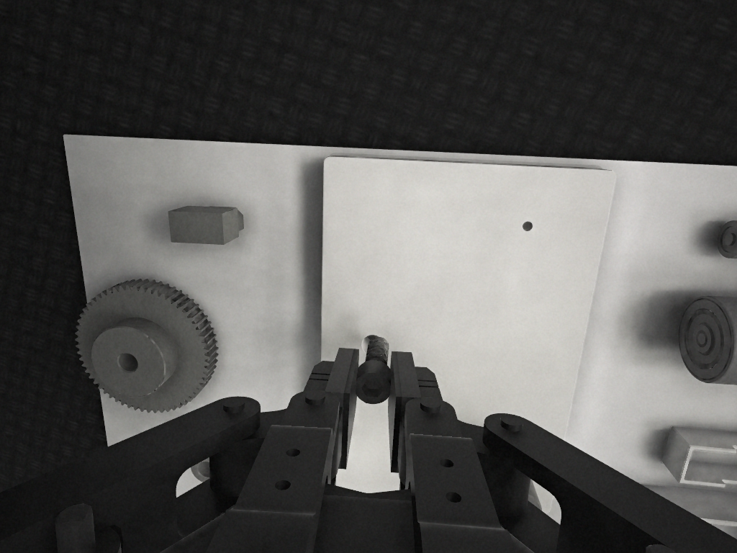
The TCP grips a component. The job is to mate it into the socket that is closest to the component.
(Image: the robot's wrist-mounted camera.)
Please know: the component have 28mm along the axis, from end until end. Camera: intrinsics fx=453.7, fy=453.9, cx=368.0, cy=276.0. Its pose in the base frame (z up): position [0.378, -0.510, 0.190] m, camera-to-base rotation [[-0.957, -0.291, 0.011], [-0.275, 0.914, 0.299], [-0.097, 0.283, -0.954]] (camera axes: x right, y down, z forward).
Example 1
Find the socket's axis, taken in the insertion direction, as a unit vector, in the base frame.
[0.00, 0.00, -1.00]
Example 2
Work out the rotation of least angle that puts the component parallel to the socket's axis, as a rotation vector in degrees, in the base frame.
[4, 2, 0]
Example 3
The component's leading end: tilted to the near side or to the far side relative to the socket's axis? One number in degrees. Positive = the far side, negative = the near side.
-5
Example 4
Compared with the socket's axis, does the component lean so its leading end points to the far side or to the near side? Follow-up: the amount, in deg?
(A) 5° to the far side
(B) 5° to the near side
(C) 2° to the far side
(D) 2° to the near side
B
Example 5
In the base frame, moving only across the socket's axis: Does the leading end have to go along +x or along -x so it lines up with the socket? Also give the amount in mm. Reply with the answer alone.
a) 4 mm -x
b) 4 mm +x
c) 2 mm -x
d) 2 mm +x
d
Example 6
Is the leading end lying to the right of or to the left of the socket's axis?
Right
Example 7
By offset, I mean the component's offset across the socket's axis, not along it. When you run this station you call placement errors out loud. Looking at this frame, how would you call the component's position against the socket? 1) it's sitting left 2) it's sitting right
2
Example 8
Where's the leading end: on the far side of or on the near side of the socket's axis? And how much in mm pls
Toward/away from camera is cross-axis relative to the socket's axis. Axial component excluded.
Near side, 6 mm
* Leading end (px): (378, 345)
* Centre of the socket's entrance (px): (372, 345)
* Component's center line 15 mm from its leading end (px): (375, 367)
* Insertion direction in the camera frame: [0.10, -0.28, 0.95]
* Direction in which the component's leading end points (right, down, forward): [0.09, -0.36, 0.93]
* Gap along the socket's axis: 13 mm
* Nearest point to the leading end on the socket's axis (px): (369, 359)
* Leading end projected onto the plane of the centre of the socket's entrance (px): (380, 332)
